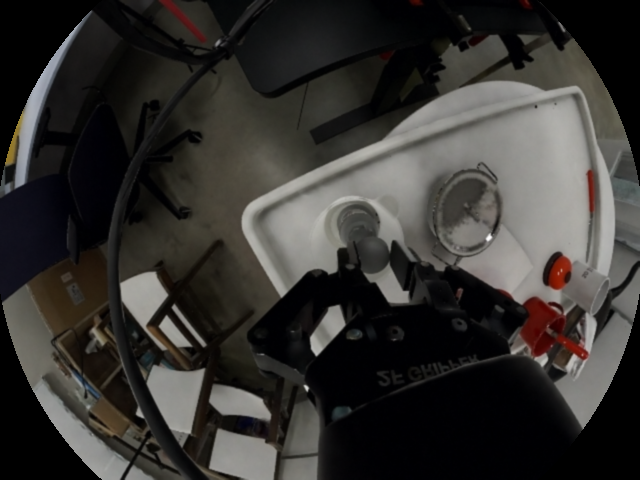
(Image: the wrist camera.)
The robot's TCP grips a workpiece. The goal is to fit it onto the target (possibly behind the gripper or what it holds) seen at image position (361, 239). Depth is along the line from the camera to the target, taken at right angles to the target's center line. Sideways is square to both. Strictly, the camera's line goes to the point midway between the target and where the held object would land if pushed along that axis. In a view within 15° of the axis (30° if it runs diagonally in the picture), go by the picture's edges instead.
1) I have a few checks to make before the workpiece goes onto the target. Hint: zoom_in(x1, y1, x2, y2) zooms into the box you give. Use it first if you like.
zoom_in(300, 210, 400, 310)
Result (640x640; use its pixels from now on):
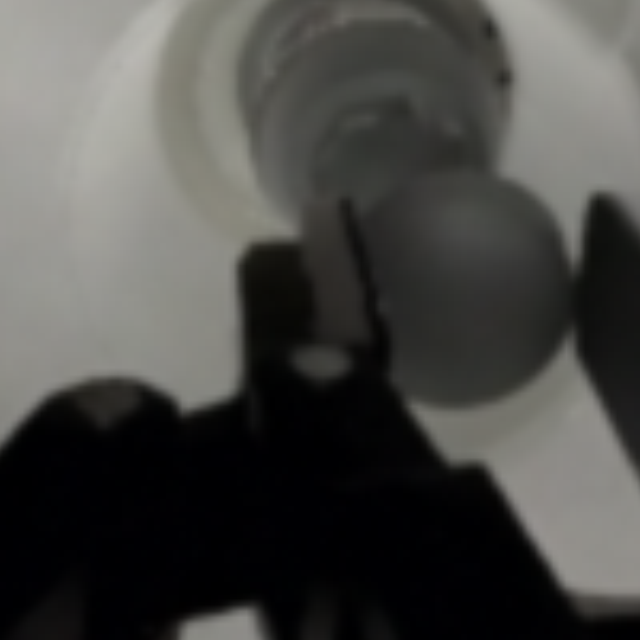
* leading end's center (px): (452, 281)
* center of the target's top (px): (393, 188)
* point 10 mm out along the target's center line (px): (400, 210)
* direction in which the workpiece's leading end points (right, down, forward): [0.02, -0.39, 0.92]
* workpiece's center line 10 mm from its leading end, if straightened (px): (464, 311)
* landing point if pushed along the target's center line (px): (428, 218)
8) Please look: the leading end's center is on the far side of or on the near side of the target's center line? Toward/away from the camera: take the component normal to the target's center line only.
far side
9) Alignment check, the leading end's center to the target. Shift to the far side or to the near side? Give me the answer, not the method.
near side
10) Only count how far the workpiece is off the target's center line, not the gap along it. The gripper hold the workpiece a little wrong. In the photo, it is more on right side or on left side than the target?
Right side
